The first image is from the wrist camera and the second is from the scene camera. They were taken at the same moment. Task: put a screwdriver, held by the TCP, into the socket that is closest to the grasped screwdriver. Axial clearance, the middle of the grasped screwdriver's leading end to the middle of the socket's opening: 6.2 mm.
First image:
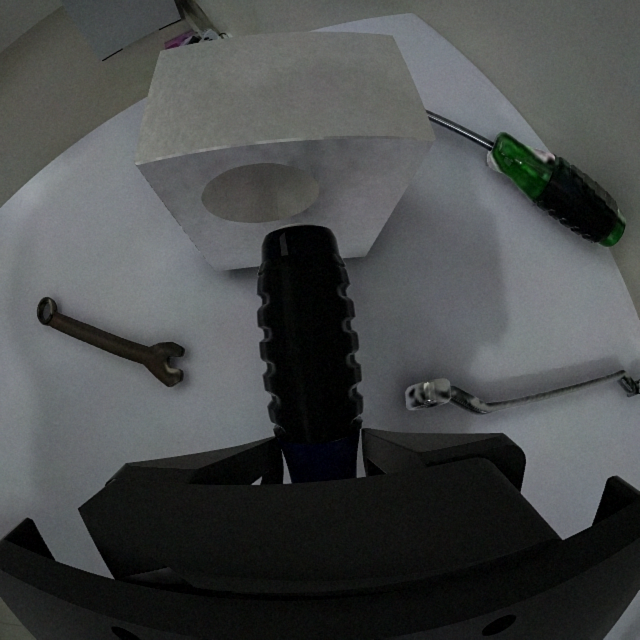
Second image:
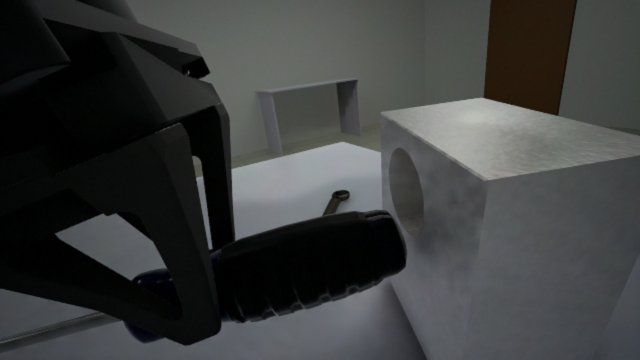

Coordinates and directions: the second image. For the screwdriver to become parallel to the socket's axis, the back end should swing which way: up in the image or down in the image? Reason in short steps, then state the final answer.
Leading end at (400, 237)
50 mm back along its center line: (287, 268)
If it were straight, that would be at (283, 257)
The difference has a component of 11.9 px down in the image
At about 2.46 px/mm, that's 11.9 / 2.46 = 4.8 mm
Its back end leans asin(4.8 / 50) = 6° that way, so its leading end points up in the image
Answer: Up

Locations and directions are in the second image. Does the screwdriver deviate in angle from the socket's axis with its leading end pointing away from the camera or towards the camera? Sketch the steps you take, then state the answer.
If it were straight, the screwdriver would be seen about 73° from end-on
It's seen about 78° from end-on
Its back end leans 78 - 73 = 5° away from the camera, so its leading end points towards the camera
Answer: Towards

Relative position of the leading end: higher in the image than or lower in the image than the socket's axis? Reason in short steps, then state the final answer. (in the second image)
Leading end at (400, 237), socket at (404, 191)
Gap along the axis ≈ 6.2 mm
Pushed straight in, it lands at (414, 234)
Its miss has a component of 44.3 px down in the image
Scale that way ≈ 2.33 px/mm
Offset = 44.3 / 2.33 = 19.0 mm
Answer: Lower
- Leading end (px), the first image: (297, 228)
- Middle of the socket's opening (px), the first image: (260, 197)
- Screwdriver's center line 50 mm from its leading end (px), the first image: (311, 366)
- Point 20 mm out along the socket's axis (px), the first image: (264, 252)
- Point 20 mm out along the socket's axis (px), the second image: (359, 198)
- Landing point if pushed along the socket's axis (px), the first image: (296, 213)
